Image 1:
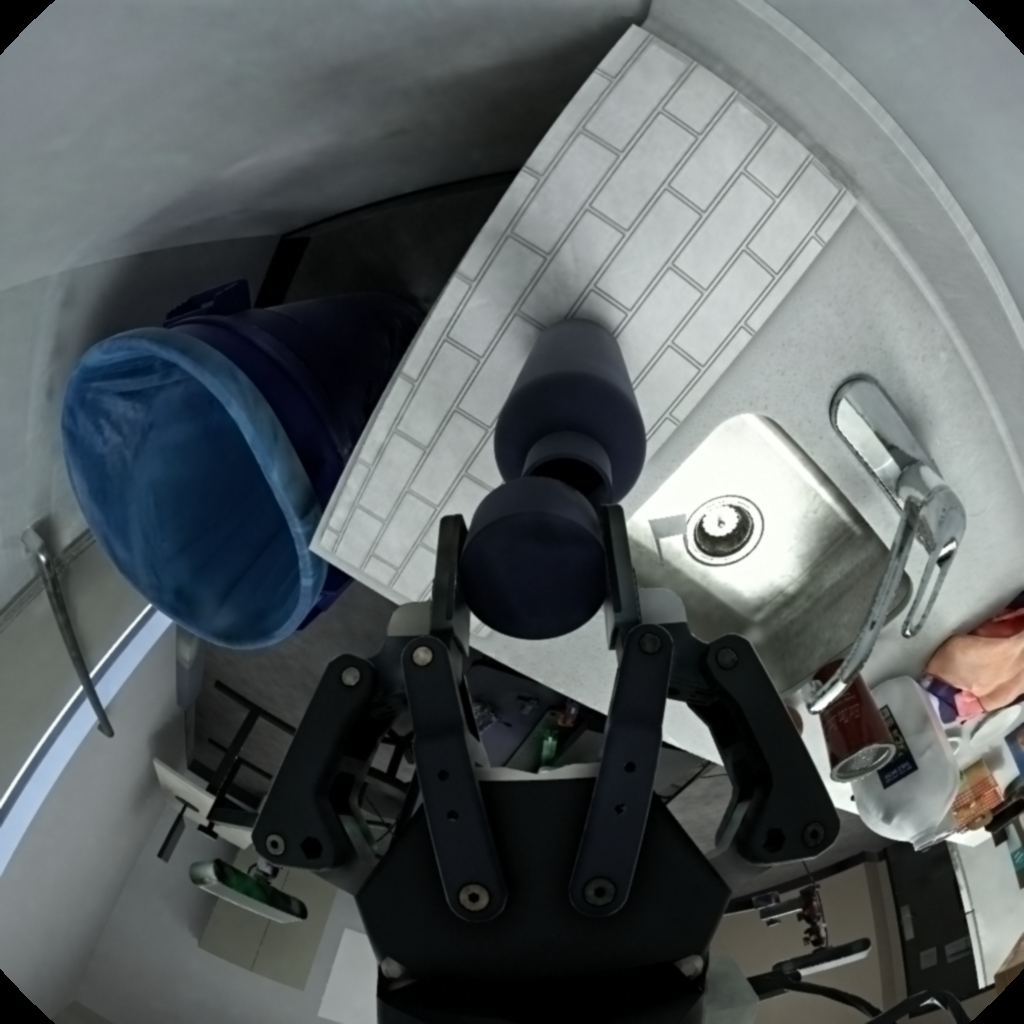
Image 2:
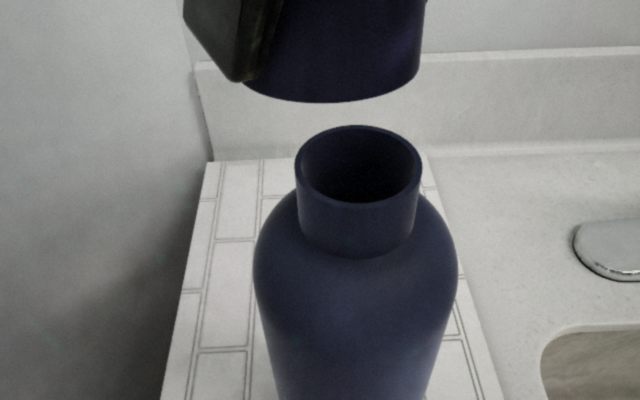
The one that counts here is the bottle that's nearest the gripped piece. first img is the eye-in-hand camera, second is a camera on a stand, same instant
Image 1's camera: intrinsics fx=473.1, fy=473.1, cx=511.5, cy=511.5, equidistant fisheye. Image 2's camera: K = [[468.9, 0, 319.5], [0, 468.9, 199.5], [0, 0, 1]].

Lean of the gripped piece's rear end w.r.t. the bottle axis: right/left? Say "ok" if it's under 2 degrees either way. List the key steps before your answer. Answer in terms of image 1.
Leading end at [535, 536]
20 mm back along its center line: [534, 569]
If it were straight, that would be at [528, 575]
The difference has a component of 5.4 px right
At about 3.45 px/mm, that's 5.4 / 3.45 = 1.6 mm
Its rear end leans asin(1.6 / 20) = 5° that way, so its leading end points left
=> Right
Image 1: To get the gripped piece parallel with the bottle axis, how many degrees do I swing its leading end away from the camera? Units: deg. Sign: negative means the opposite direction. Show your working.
If it were straight, the gripped piece would be seen about 35° from end-on
It's seen about 28° from end-on
Its rear end leans 35 - 28 = 7° toward the camera, so its leading end points away from the camera
=> -7
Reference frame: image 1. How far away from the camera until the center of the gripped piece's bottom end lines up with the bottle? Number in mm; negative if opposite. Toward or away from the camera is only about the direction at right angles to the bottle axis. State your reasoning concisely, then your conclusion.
Image 1: leading end at [535, 536], bottle at [565, 496]
Image 2: leading end at [326, 66], bottle at [357, 162]
Let g be the gap along the axis, d the offset away from image 1's camera, and s the offset to the right in image 1
s ≈ -8.5 mm
In image 1 it looks 14.1 mm out along the axis: 0.5 g + 0.87 d + 0.04 s = 14.1
In image 2 it looks 22.1 mm out along the axis: 0.76 g - 0.53 d + 0.37 s = 22.1
Solving: g = 32.0 mm, d = -1.8 mm
=> 1.8
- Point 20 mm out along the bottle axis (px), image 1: [562, 524]
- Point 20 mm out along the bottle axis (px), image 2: [359, 103]
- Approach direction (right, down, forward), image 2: [0.03, 0.71, 0.71]
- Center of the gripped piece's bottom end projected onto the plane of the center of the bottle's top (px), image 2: [329, 169]
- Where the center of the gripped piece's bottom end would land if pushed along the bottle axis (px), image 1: [543, 488]
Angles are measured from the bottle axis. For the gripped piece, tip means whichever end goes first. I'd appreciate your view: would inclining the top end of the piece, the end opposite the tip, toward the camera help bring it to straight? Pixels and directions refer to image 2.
Yes
